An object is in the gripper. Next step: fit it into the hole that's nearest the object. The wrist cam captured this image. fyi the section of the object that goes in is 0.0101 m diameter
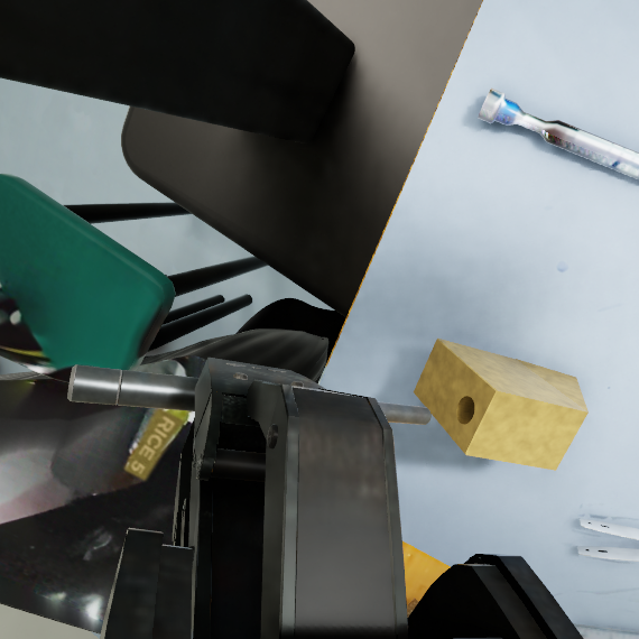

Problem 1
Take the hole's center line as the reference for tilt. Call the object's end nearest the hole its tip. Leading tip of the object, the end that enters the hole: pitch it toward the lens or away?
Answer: Toward the lens

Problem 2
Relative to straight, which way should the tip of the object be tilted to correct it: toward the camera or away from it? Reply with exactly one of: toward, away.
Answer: toward

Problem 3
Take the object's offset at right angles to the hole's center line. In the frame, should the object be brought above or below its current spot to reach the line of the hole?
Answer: Above

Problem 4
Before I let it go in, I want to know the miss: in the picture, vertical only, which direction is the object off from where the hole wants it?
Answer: Down

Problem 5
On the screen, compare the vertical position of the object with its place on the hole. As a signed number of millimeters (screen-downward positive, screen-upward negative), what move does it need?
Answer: -5 mm

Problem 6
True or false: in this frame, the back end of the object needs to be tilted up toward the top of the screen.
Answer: True

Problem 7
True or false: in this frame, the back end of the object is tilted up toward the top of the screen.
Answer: False
